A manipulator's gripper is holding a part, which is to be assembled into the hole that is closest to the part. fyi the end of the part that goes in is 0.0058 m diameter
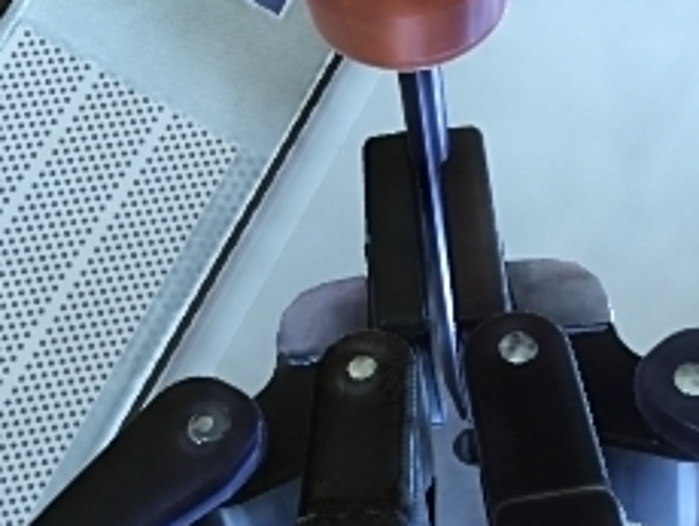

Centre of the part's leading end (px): (465, 415)
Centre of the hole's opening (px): (481, 444)
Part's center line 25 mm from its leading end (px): (453, 327)
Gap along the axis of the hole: 5.1 mm
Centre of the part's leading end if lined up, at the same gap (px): (478, 422)
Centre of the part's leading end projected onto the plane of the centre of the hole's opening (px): (469, 437)
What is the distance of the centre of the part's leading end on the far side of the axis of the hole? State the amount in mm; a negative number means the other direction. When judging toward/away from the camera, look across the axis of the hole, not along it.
2.2
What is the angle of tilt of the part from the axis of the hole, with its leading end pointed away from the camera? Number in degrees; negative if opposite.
15
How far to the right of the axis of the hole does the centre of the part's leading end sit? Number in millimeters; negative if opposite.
-2.0
